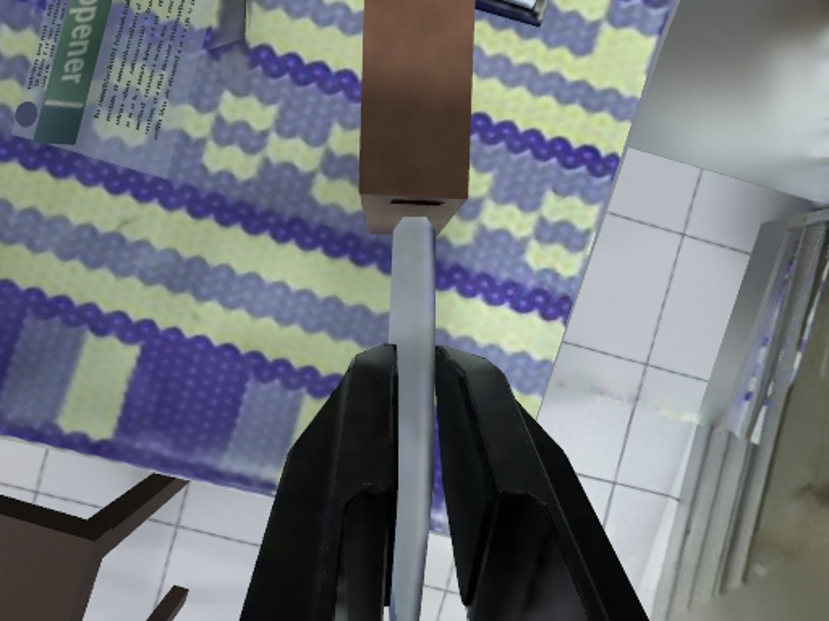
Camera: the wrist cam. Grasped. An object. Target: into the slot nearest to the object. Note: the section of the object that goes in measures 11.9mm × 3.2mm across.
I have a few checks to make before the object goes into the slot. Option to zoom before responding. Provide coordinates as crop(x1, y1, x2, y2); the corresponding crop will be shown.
crop(310, 120, 580, 390)
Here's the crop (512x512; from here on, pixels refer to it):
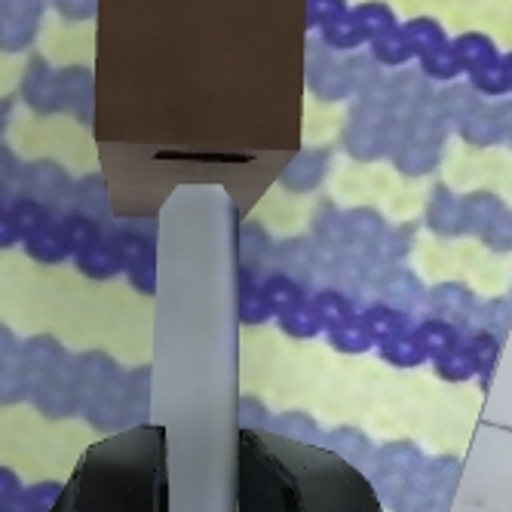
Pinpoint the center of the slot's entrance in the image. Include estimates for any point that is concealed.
(204, 157)
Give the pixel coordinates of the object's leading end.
(199, 186)
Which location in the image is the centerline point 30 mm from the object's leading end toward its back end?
(193, 410)
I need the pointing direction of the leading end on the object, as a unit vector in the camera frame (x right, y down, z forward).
[0.03, -1.00, 0.09]
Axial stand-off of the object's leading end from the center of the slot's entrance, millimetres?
3.1 mm
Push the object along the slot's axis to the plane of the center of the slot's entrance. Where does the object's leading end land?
(200, 163)
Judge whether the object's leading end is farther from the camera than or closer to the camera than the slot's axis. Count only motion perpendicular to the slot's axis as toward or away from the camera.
farther
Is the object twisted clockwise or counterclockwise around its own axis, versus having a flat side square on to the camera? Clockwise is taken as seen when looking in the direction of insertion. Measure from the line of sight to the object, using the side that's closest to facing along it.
counterclockwise
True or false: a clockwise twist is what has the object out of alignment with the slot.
False
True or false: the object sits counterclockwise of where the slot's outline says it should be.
True.
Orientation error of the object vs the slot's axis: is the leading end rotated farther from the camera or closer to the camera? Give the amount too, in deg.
farther, 6.7°
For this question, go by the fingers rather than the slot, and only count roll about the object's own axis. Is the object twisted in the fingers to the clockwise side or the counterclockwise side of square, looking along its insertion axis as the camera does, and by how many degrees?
the counterclockwise side, 11.5 degrees
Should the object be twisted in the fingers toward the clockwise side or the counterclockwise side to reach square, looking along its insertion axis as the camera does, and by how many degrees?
the clockwise side, 11.5 degrees
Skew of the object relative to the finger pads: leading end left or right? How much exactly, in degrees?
left, 0.1°
